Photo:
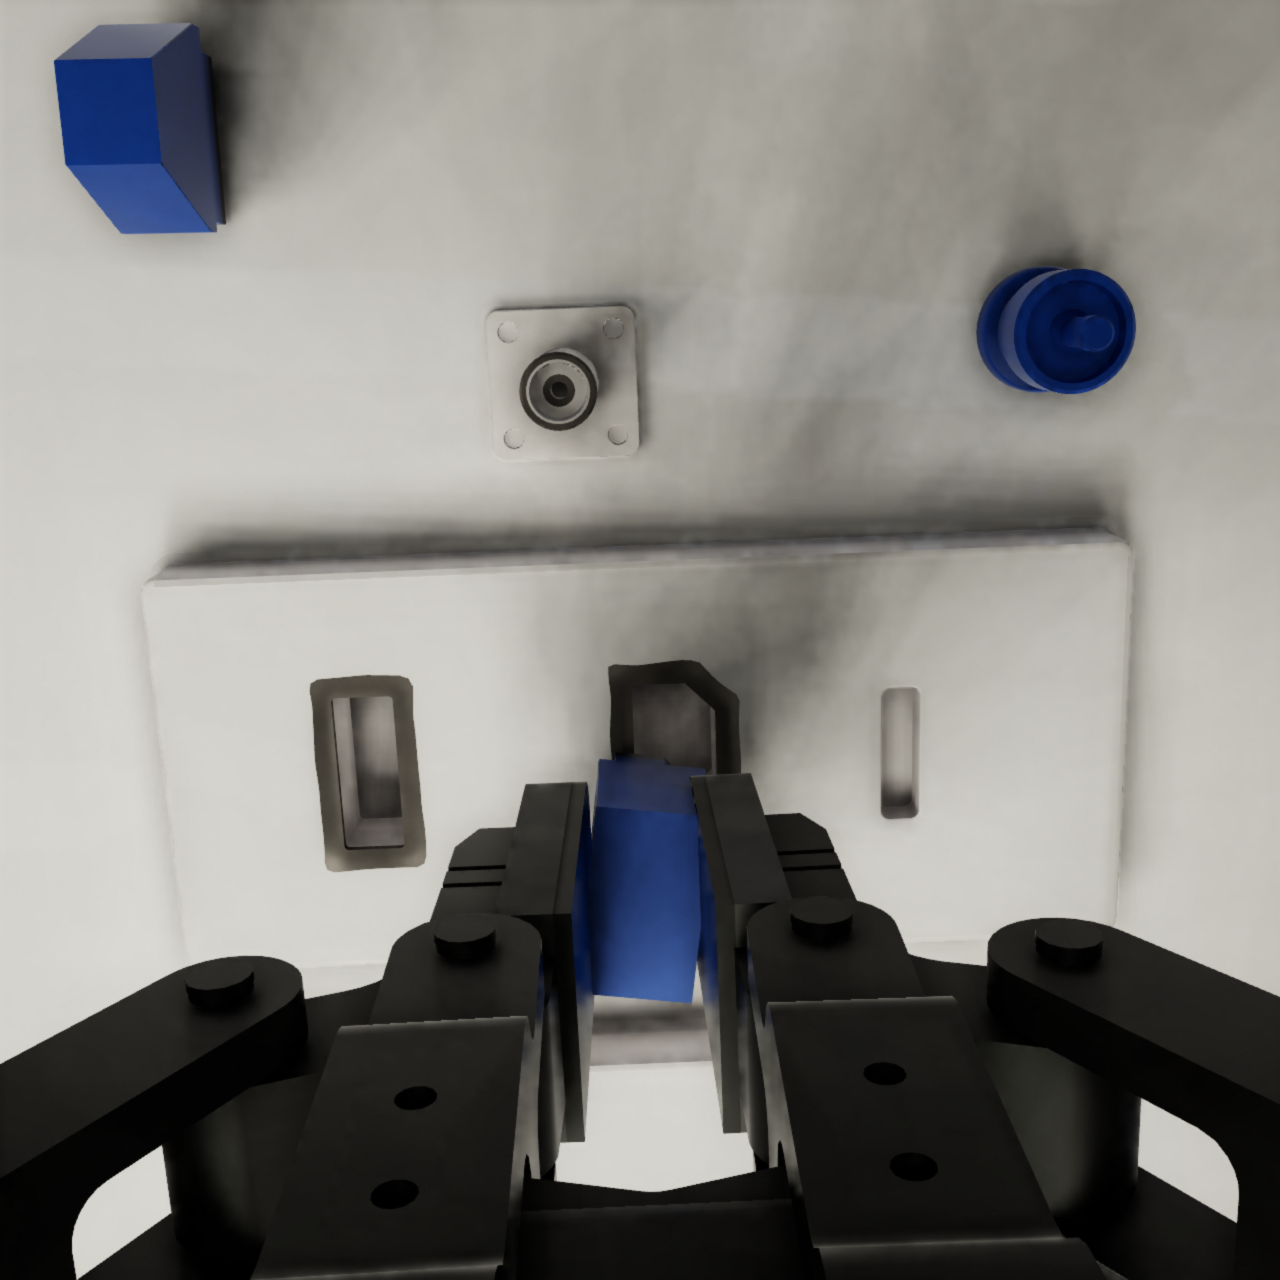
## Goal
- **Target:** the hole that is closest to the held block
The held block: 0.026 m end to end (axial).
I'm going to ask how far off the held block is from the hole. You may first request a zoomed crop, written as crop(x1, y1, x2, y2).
crop(420, 590, 900, 1070)
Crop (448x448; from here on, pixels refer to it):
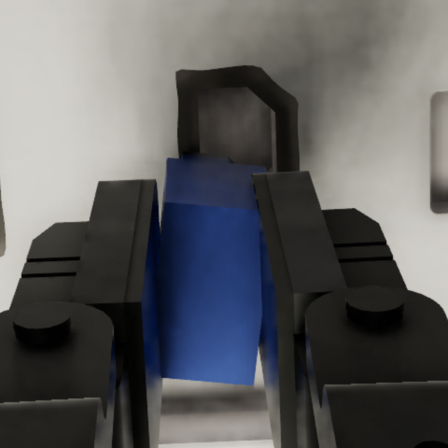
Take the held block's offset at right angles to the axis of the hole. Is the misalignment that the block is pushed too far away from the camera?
Yes
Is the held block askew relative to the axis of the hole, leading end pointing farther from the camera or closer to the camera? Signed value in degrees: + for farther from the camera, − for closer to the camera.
+1
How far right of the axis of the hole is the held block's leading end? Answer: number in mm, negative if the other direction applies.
-4.7
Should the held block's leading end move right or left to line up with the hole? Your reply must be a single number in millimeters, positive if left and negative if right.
-4.7
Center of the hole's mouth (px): (238, 157)
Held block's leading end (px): (206, 213)
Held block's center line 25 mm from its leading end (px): (209, 290)
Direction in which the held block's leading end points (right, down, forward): [-0.01, -0.22, 0.98]
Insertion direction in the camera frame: [-0.02, -0.23, 0.97]
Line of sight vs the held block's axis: 20°
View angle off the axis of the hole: 19°
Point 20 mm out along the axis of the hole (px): (245, 212)
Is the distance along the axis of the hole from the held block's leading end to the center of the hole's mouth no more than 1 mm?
Yes
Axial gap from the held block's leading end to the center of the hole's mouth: 0.7 mm
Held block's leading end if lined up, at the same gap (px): (238, 158)
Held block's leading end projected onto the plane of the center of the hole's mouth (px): (206, 211)
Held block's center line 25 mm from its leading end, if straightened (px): (210, 294)
